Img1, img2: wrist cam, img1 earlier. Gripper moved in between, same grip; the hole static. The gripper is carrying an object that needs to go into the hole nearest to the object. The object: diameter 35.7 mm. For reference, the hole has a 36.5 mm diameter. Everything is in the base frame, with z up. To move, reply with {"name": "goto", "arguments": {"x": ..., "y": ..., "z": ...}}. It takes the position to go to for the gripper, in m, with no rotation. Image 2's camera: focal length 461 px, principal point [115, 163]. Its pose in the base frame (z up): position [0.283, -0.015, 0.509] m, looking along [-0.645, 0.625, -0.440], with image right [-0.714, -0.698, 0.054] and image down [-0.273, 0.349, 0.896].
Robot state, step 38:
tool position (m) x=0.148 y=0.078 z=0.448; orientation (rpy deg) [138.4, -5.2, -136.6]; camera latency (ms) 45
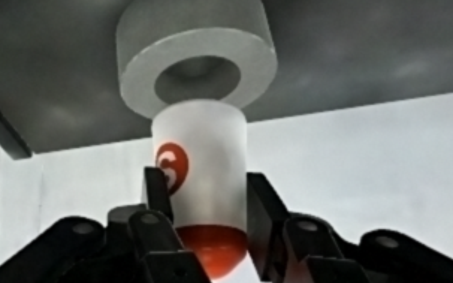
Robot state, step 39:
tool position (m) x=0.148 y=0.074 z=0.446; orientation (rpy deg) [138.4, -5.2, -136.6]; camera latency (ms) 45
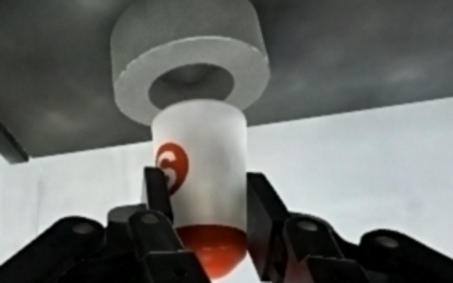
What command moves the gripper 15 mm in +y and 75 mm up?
{"name": "goto", "arguments": {"x": 0.148, "y": 0.089, "z": 0.521}}

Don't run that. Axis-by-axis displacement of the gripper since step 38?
x=0.000 y=-0.004 z=-0.002

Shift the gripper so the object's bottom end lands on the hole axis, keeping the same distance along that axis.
{"name": "goto", "arguments": {"x": 0.140, "y": 0.080, "z": 0.446}}
